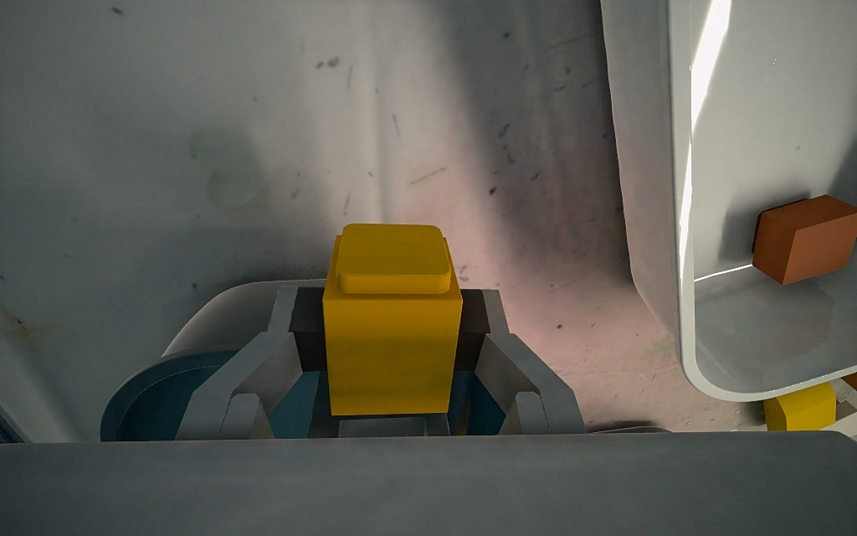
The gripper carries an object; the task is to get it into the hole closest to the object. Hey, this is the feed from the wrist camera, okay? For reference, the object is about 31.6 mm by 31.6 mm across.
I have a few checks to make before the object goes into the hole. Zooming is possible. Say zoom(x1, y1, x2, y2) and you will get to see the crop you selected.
zoom(190, 66, 660, 536)
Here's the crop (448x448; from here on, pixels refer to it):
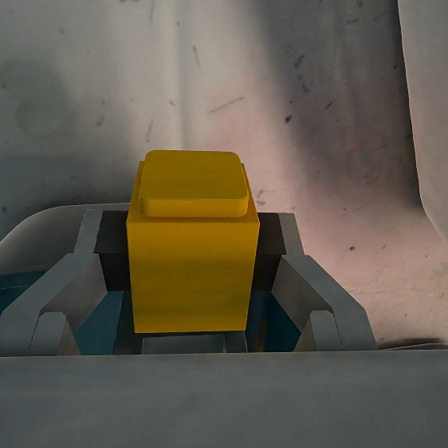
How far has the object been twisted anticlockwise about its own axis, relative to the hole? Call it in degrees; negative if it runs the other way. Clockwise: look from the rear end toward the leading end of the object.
-1
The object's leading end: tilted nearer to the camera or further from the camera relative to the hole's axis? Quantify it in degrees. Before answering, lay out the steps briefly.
Leading end at [190, 291]
30 mm back along its center line: [192, 213]
If it were straight, that would be at [191, 213]
The difference has a component of 0.1 px nearer to the camera
At about 2.03 px/mm, that's 0.1 / 2.03 = 0.0 mm
Its rear end leans asin(0.0 / 30) = 0° that way
Final answer: 0°
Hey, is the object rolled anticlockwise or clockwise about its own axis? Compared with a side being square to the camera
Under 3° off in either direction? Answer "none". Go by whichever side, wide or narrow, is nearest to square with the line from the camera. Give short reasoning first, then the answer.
Across its leading end, its midline runs from [139, 292] to [239, 290]
Square to the camera, that would run from [139, 290] to [239, 291]
So it's rolled about 2° anticlockwise
Final answer: none
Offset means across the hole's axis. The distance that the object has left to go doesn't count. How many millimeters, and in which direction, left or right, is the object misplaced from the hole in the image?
1.8 mm, right
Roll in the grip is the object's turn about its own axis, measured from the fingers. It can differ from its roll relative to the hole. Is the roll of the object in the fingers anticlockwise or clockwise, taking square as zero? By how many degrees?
Anticlockwise, 1°
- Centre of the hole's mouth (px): [184, 372]
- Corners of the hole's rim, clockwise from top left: [142, 337], [224, 334], [233, 413], [135, 419]
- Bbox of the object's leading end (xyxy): [134, 258, 245, 333]
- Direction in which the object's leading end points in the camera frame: [-0.07, 0.85, 0.52]
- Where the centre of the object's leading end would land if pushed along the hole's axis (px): [189, 371]
